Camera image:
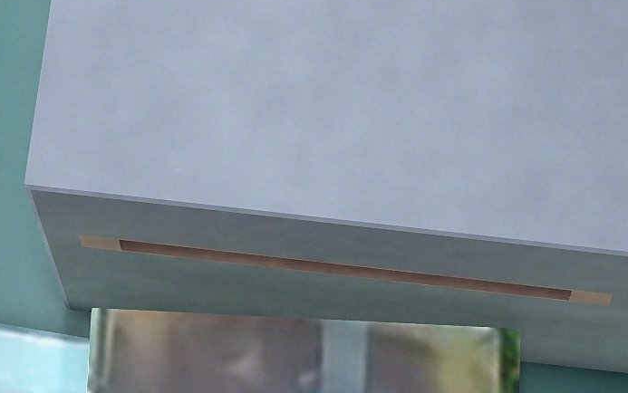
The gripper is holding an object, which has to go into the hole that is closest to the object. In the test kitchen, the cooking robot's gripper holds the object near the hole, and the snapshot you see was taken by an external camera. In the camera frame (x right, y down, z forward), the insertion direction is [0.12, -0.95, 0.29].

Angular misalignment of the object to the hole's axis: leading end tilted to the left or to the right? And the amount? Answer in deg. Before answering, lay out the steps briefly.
Leading end at [306, 316]
10 mm back along its center line: [304, 376]
If it were straight, that would be at [299, 377]
The difference has a component of 4.8 px to the right
At about 6.21 px/mm, that's 4.8 / 6.21 = 0.8 mm
Its rear end leans asin(0.8 / 10) = 5° that way, so its leading end points to the left
Answer: Left, 5°
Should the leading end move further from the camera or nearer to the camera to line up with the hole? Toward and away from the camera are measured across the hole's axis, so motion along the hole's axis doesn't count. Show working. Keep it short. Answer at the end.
Leading end at [306, 316], hole at [344, 270]
Gap along the axis ≈ 7.9 mm
Pushed straight in, it lands at [312, 270]
Its miss has a component of 4.0 px further from the camera
Scale that way ≈ 1.49 px/mm
Offset = 4.0 / 1.49 = 2.7 mm
Answer: Nearer
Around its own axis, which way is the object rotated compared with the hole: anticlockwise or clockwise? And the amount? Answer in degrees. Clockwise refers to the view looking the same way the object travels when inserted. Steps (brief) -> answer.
Across its leading end, its midline runs from [92, 302] to [519, 331]
Matched to the hole, that would run from [92, 309] to [521, 324]
So it's rolled about 7° clockwise
Answer: Clockwise, 7°
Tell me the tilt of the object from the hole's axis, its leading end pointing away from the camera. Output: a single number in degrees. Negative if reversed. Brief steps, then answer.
Leading end at [306, 316]
10 mm back along its center line: [304, 376]
If it were straight, that would be at [299, 377]
The difference has a component of 0.7 px nearer to the camera
At about 1.32 px/mm, that's 0.7 / 1.32 = 0.5 mm
Its rear end leans asin(0.5 / 10) = 3° that way, so its leading end points further from the camera
Answer: 3
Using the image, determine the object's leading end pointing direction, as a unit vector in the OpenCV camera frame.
[0.04, -0.94, 0.34]
